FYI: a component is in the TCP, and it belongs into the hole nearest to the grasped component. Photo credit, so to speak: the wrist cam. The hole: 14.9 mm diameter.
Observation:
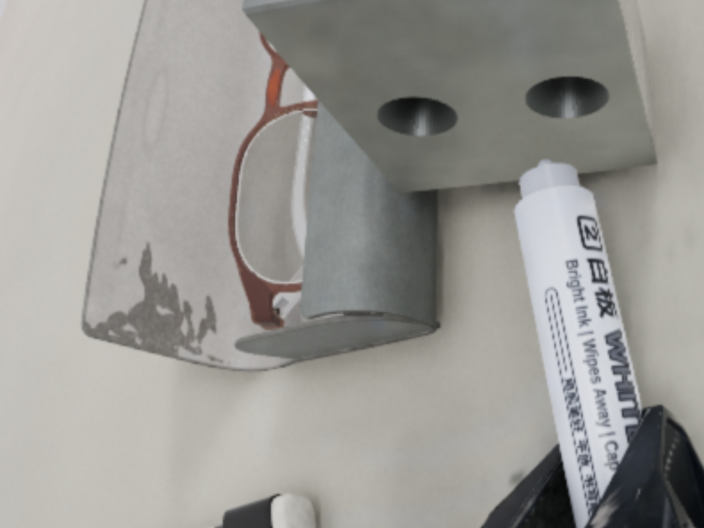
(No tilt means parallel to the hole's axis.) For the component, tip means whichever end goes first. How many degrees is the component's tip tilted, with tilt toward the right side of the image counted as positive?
-9°
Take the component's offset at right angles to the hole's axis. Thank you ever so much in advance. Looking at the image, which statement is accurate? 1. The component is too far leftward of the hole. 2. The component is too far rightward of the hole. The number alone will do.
1
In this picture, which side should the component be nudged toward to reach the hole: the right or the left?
It should be nudged toward the right.
